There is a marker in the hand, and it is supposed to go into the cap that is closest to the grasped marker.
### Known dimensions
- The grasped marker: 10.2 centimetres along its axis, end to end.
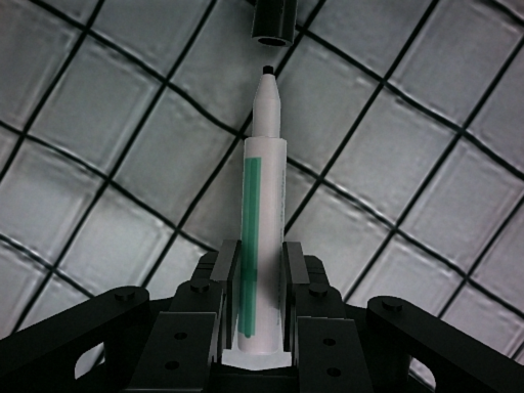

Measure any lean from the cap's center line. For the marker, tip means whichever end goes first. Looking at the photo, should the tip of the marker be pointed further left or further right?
It should be pointed further right.
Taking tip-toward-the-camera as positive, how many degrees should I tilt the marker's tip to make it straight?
11 degrees
